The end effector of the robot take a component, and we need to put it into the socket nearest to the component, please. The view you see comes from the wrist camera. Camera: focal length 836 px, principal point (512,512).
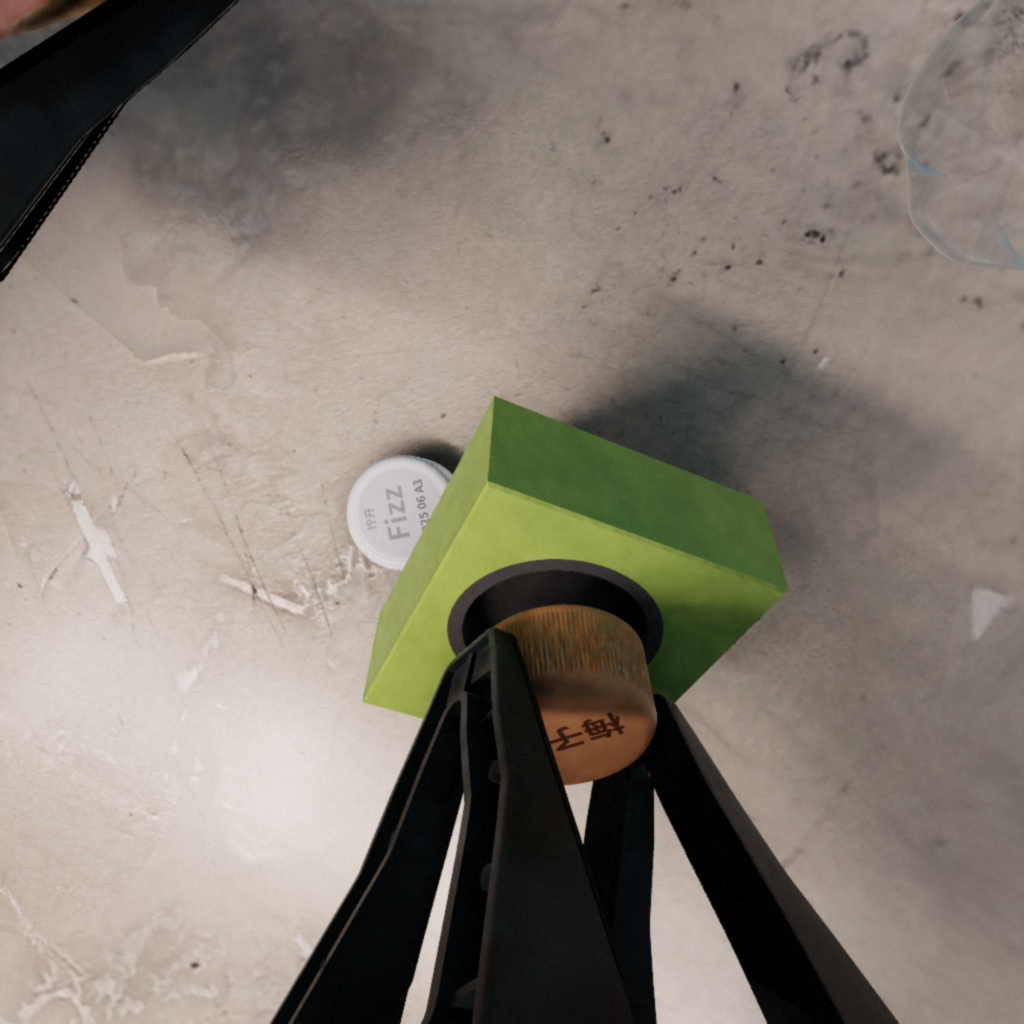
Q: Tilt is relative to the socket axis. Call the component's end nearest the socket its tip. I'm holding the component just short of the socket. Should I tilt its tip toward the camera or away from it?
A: Toward the camera.

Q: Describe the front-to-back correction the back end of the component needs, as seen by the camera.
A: Leaning away from the camera

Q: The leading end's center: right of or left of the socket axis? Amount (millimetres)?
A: 0.4 mm right

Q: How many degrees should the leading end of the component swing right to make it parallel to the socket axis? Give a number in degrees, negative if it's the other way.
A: 5

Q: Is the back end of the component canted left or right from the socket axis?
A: Right

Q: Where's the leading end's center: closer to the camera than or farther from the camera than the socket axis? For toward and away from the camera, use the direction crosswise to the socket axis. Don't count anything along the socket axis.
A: Farther

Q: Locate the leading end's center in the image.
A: (557,663)

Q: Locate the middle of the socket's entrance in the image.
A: (554,634)

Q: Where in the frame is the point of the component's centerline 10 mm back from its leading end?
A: (562,711)

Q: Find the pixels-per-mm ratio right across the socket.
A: 5.6

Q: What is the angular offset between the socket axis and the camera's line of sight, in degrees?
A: 50

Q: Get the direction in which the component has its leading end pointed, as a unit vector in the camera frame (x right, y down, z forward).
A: [-0.05, -0.65, 0.76]

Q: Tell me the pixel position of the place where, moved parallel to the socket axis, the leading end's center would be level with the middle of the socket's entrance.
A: (556,636)

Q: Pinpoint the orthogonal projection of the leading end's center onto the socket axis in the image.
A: (555,661)
